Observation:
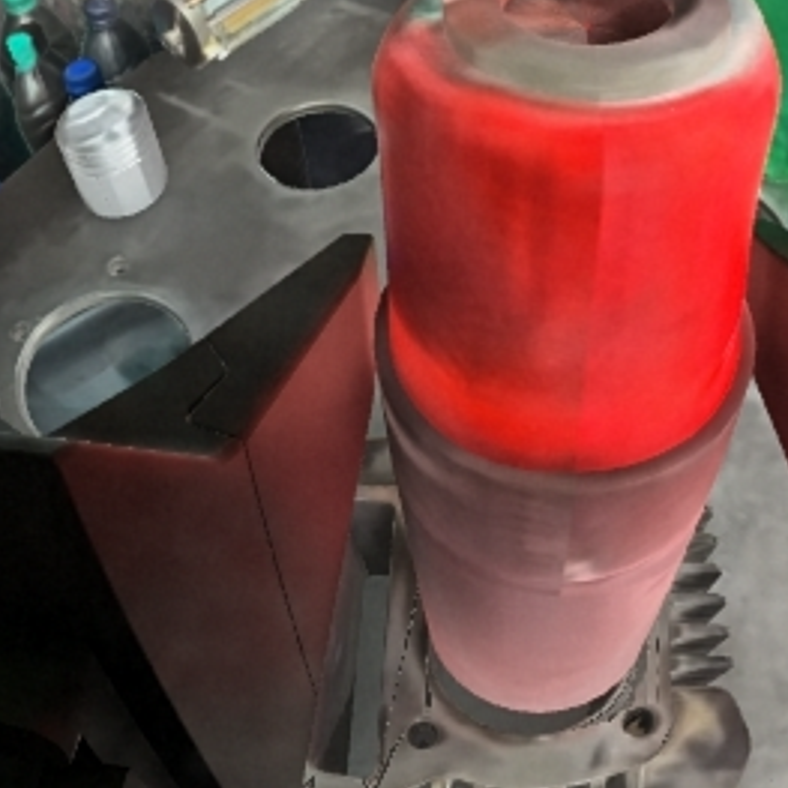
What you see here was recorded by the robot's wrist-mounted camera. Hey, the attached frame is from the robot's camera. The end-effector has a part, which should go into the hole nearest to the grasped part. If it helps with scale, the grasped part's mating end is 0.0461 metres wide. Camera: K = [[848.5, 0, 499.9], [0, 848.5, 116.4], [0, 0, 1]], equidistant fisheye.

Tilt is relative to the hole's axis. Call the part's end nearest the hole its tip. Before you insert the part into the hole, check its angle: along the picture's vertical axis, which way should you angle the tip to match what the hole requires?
Up

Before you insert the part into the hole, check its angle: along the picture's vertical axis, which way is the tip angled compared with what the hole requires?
Down
